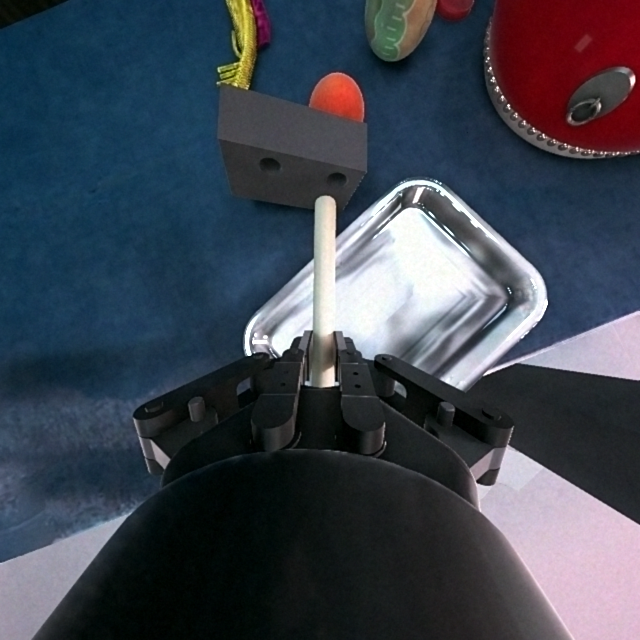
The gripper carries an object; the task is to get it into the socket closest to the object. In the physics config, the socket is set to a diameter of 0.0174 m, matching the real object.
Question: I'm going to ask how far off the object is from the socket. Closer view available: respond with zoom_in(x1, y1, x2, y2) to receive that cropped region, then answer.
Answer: zoom_in(230, 110, 370, 250)
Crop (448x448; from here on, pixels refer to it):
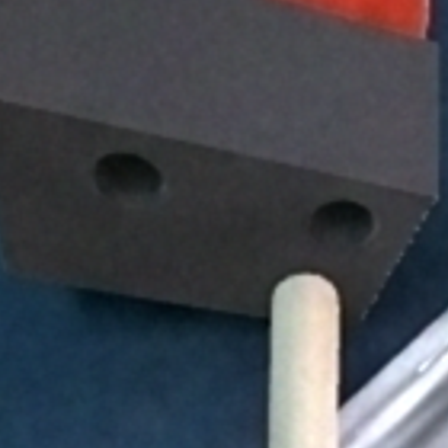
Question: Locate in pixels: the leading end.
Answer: [305, 289]
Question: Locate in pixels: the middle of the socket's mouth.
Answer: [340, 225]
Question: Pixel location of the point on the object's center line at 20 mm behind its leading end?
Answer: [304, 364]
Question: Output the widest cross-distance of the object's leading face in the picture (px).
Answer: 59
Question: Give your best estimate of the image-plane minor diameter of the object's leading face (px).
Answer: 39
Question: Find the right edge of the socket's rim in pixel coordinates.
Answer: [374, 224]
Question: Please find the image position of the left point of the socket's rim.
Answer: [307, 225]
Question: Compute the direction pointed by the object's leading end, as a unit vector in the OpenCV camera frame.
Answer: [0.02, -0.99, 0.10]
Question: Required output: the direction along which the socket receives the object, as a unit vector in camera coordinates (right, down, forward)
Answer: [0.02, -1.00, 0.07]
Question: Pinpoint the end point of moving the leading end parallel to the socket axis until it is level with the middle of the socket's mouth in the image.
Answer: [306, 203]
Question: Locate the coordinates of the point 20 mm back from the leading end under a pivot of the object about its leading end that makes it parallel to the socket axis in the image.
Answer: [303, 365]
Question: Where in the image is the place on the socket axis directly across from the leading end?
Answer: [339, 308]
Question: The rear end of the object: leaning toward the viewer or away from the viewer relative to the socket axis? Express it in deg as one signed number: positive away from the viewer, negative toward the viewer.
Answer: -1.4
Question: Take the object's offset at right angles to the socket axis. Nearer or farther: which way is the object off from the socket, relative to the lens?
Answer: Nearer
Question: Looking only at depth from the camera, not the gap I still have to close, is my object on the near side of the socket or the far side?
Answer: It's on the near side.
